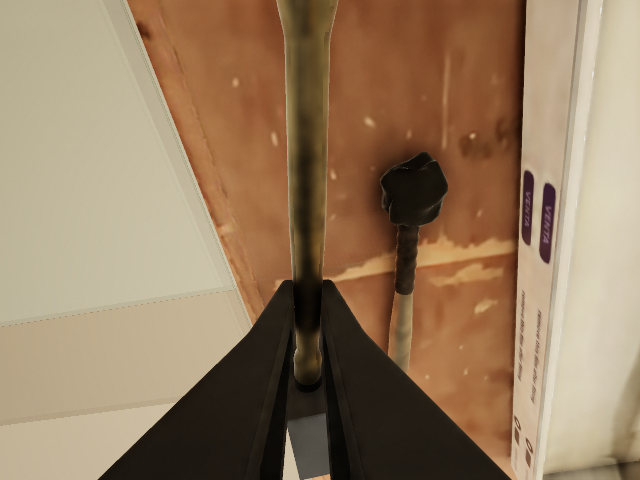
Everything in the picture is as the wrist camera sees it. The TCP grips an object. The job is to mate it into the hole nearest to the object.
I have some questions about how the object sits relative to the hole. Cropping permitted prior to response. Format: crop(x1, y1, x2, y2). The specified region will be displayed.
crop(250, 300, 370, 420)
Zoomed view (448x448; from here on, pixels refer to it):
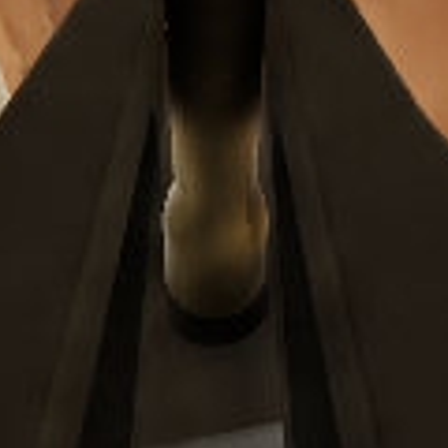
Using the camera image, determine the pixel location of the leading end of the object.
(215, 277)
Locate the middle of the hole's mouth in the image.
(217, 298)
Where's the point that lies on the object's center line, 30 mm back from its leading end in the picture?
(215, 61)
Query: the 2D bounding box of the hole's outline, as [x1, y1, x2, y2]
[163, 252, 272, 346]
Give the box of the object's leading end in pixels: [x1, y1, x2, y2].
[165, 234, 265, 322]
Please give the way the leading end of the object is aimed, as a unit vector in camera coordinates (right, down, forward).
[-0.02, 0.84, 0.54]
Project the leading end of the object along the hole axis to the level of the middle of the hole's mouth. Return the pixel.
(218, 294)
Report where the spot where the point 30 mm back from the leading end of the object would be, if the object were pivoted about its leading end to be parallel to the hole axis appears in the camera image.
(177, 50)
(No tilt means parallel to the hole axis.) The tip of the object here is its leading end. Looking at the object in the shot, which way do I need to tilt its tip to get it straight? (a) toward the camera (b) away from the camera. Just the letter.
a
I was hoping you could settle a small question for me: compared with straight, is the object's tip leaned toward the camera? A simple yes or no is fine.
No
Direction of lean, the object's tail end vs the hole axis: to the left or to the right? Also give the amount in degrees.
right, 5.9°
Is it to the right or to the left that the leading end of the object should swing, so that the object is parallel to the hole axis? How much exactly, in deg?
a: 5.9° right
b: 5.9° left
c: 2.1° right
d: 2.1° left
a
